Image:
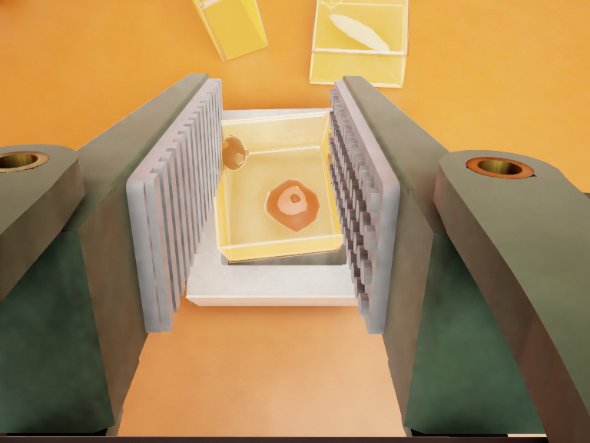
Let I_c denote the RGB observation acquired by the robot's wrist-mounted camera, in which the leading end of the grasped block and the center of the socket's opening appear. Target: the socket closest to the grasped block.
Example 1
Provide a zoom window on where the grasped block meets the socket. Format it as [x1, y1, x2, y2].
[200, 80, 430, 310]
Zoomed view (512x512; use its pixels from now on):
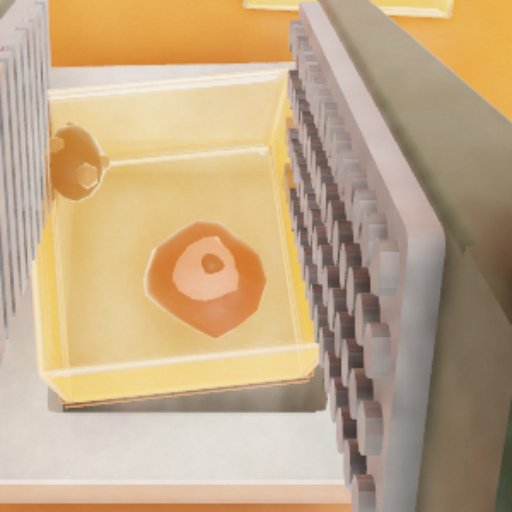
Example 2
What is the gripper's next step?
Swing the grasped block's back end 4.5° to the left, pivoting on its bottom. Turn it 7.2° clockwise, as seen from its back end. Shift the grasped block 1.7 mm to the right. Then slide it straight in.
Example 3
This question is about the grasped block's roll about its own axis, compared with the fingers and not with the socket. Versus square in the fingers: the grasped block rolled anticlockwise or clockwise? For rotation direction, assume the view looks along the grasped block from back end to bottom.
anticlockwise
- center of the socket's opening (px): (188, 270)
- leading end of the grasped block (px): (173, 269)
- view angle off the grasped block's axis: 21.4°
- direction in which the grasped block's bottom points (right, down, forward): [-0.02, 0.33, 0.94]
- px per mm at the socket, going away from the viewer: 8.0
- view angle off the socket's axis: 20.5°
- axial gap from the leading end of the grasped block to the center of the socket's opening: 2.6 mm
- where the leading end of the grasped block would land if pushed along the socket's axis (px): (175, 277)
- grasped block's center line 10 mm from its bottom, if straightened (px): (165, 237)
